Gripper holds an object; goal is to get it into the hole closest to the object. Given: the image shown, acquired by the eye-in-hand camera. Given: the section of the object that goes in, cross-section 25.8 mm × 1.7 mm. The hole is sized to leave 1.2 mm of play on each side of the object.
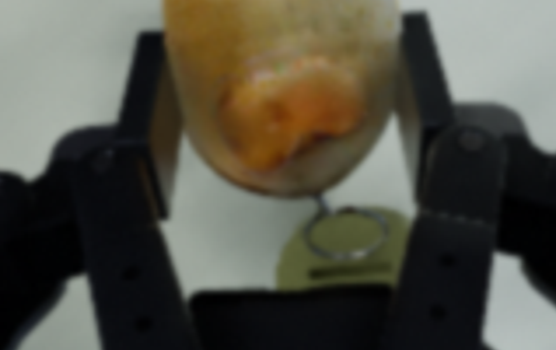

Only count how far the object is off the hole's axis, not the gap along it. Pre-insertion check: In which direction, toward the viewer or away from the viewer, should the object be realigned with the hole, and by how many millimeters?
Away from the viewer, 2.4 mm
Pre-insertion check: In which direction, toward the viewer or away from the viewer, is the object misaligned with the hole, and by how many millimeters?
Toward the viewer, 2.4 mm
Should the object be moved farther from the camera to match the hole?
Yes
